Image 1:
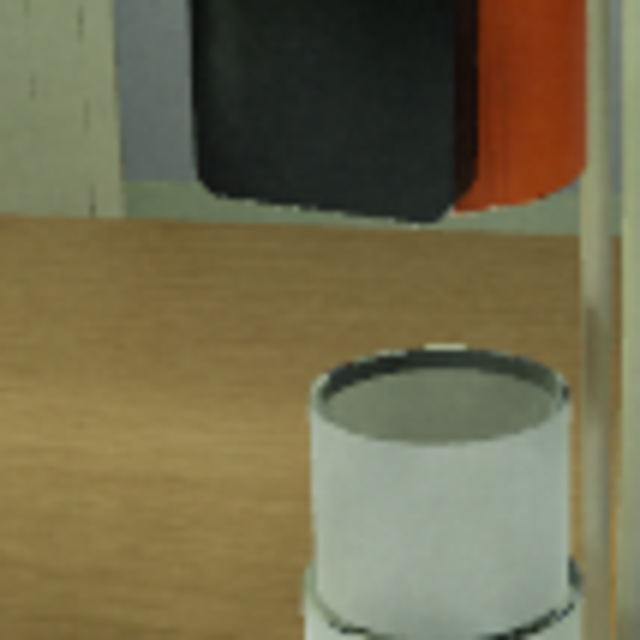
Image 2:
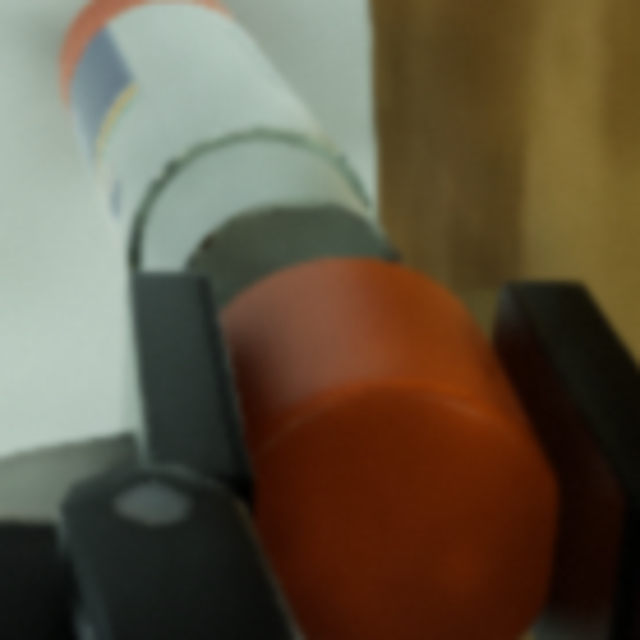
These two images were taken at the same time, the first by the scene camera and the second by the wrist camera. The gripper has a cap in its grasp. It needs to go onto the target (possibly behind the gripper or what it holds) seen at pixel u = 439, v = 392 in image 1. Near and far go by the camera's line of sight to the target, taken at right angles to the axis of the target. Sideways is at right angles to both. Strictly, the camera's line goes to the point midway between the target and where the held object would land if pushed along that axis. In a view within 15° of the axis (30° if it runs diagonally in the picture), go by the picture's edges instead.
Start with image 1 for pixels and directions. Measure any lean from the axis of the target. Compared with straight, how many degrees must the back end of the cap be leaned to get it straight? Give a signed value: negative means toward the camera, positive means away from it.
+5.2°
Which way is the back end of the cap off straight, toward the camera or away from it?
Toward the camera, by 5.2°.
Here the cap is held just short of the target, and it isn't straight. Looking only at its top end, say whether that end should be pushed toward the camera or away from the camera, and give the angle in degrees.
Away from the camera, 5.2°
